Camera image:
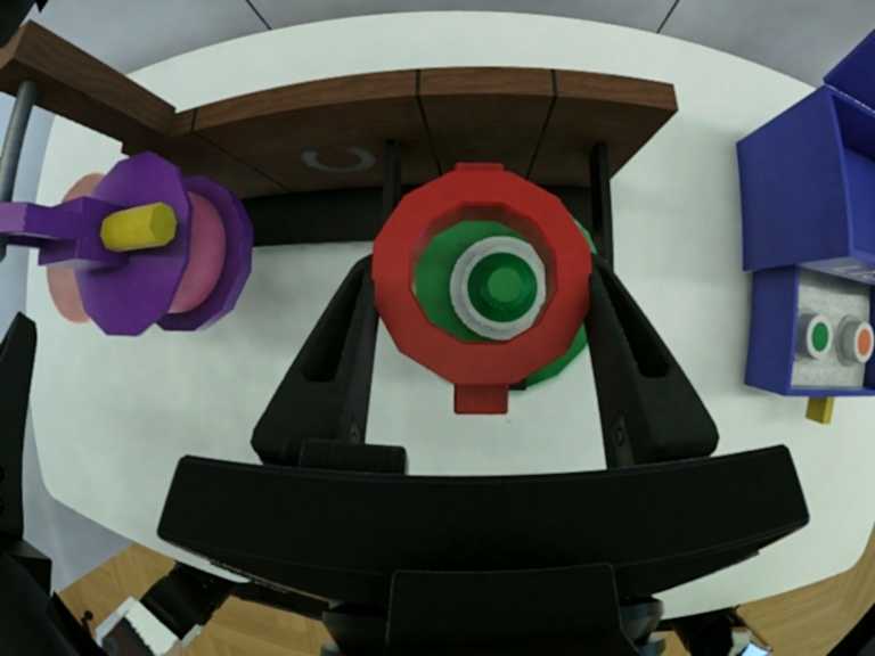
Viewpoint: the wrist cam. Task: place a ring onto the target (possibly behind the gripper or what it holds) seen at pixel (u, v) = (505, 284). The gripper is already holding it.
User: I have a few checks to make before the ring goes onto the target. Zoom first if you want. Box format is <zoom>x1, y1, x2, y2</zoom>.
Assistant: <zoom>260, 130, 620, 490</zoom>
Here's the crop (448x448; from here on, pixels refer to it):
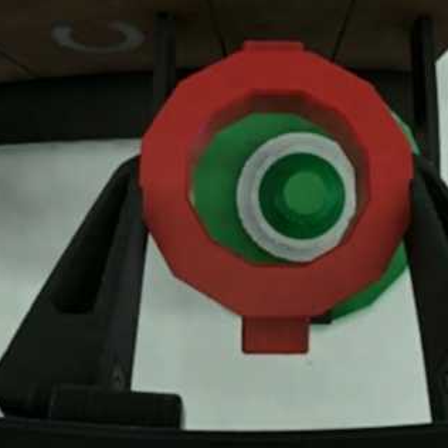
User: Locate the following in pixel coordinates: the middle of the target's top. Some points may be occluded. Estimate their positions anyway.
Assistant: (305, 192)
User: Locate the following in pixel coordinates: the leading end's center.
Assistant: (275, 189)
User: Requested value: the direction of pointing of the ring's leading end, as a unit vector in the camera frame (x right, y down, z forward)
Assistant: [0.04, 0.13, 0.99]
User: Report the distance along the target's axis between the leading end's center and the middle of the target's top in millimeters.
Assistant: Hard to tell when looking along the axis: about 32 to 50 mm. A look from the side would settle it.
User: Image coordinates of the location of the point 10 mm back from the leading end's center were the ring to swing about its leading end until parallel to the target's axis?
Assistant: (275, 186)
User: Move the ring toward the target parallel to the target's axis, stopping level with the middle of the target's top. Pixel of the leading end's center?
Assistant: (274, 198)
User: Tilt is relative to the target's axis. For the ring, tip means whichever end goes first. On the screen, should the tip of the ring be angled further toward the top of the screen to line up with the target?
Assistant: Yes
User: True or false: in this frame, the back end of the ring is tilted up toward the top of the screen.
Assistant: True
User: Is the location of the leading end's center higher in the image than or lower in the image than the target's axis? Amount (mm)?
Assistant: 2 mm lower
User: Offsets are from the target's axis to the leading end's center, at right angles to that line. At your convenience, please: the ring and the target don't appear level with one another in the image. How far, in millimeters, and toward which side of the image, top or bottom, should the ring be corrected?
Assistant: Toward the top, 2 mm
